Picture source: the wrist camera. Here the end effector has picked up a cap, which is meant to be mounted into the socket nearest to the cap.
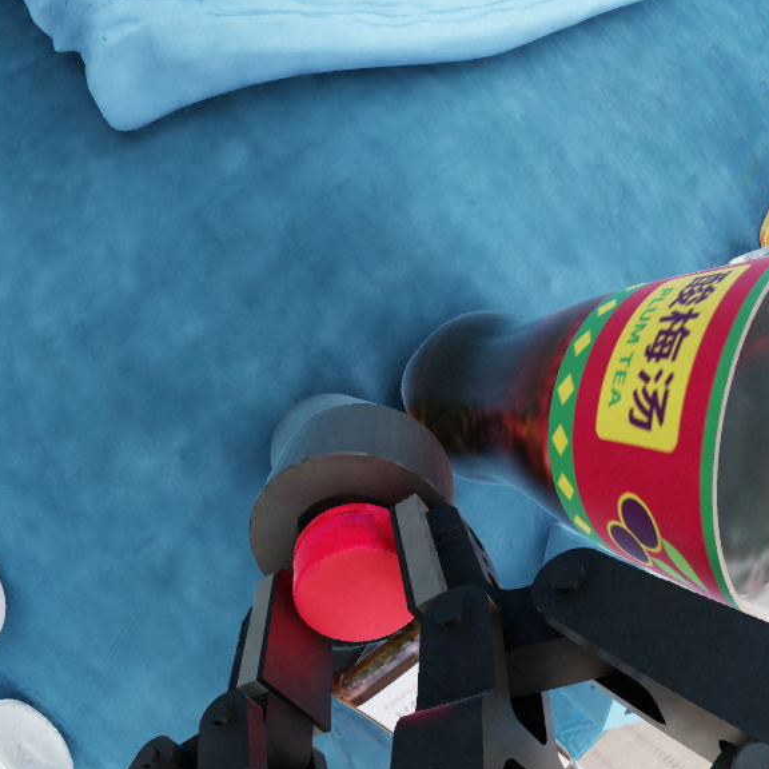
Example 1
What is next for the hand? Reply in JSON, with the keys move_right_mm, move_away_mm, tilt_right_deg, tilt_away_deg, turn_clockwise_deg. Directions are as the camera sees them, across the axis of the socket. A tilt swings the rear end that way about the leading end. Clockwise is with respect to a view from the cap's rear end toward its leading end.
{"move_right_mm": -1.5, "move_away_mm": 0.3, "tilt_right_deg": -9, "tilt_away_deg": 1, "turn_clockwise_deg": 0}
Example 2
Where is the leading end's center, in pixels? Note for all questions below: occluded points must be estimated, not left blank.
[357, 555]
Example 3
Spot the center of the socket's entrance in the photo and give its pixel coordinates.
[352, 548]
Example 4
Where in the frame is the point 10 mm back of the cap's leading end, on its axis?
[359, 581]
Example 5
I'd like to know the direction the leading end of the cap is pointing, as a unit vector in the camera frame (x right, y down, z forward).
[-0.05, -0.27, 0.96]
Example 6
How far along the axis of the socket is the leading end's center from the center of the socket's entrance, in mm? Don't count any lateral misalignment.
3.2 mm
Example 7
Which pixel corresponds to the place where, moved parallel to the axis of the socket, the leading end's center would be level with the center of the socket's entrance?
[358, 548]
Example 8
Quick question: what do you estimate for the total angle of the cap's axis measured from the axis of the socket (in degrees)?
9
